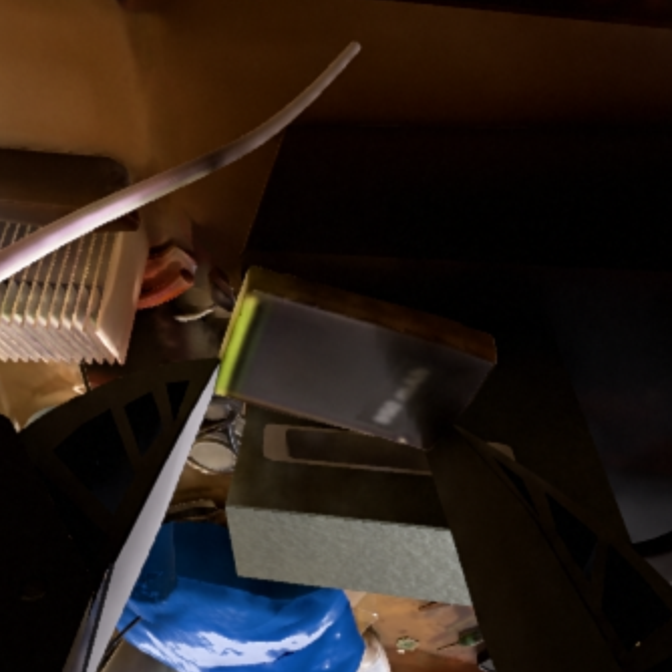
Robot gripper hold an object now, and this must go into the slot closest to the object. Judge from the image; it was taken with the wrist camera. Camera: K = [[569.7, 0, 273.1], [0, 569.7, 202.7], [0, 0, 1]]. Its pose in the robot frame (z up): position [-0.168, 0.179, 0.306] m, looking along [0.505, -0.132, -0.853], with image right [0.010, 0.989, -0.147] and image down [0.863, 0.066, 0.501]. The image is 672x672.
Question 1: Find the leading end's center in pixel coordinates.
(324, 415)
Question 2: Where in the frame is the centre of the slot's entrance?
(384, 451)
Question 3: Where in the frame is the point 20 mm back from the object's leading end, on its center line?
(345, 363)
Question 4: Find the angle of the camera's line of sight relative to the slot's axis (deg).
37
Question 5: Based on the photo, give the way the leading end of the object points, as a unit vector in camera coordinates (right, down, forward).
[-0.19, 0.81, 0.56]
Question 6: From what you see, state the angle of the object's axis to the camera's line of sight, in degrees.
38
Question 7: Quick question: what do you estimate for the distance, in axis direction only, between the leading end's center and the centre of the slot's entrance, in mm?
36.7
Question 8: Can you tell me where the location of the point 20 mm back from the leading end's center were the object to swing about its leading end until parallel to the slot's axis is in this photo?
(322, 356)
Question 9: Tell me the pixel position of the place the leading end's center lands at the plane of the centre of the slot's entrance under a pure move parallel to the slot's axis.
(327, 505)
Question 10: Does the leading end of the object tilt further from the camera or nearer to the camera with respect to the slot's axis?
Further
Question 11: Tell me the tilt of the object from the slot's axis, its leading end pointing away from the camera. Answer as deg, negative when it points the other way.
3
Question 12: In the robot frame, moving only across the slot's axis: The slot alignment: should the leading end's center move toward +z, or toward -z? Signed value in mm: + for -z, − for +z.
18.7
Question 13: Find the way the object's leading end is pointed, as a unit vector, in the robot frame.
[0.98, -0.21, -0.05]
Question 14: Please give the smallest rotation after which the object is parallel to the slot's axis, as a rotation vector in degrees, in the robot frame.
[0, -3, 15]
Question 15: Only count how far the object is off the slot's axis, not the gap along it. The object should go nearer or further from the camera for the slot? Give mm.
Further, 18.5 mm.
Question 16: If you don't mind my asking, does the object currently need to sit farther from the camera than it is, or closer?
farther
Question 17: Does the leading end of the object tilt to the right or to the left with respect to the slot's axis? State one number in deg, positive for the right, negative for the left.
-15
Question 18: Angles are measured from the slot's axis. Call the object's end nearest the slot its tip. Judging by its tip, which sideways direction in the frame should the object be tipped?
Right
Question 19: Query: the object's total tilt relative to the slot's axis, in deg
16
